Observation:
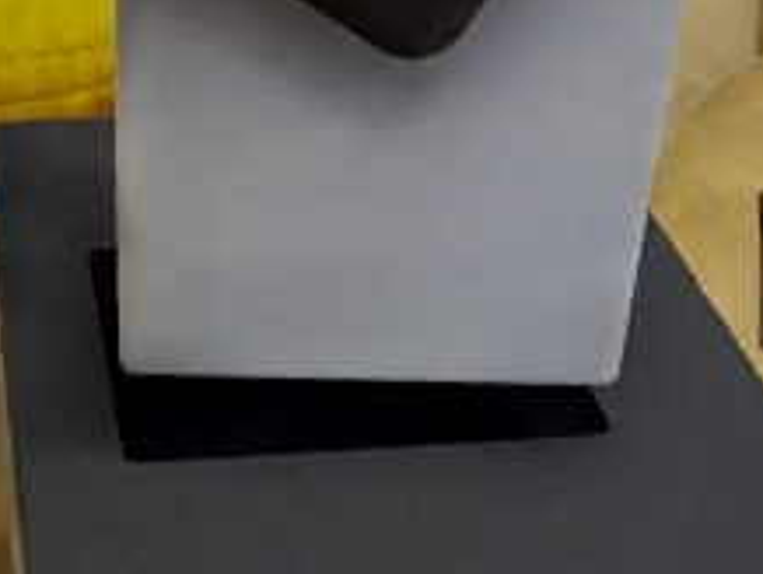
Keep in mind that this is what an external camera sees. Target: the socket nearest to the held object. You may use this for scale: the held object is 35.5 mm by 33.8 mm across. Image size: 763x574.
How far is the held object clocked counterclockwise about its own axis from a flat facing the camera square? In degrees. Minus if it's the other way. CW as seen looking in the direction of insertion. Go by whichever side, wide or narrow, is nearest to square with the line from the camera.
4.2

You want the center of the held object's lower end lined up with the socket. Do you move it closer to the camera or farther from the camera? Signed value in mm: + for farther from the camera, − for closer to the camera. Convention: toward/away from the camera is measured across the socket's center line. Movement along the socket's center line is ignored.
0

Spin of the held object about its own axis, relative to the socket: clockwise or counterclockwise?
clockwise

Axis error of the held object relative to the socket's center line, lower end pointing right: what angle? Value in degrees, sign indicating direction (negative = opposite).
-0.7

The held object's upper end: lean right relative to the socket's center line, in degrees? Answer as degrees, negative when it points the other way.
0.7

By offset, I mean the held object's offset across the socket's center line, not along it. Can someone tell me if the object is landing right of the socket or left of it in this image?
It's landing right of it.

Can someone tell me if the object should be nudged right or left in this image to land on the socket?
It should be nudged left.

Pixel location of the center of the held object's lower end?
(359, 276)

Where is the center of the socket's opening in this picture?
(332, 335)

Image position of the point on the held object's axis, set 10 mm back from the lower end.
(369, 147)

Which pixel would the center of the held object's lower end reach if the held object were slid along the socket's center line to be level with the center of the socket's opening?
(355, 337)

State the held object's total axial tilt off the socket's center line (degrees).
0.8
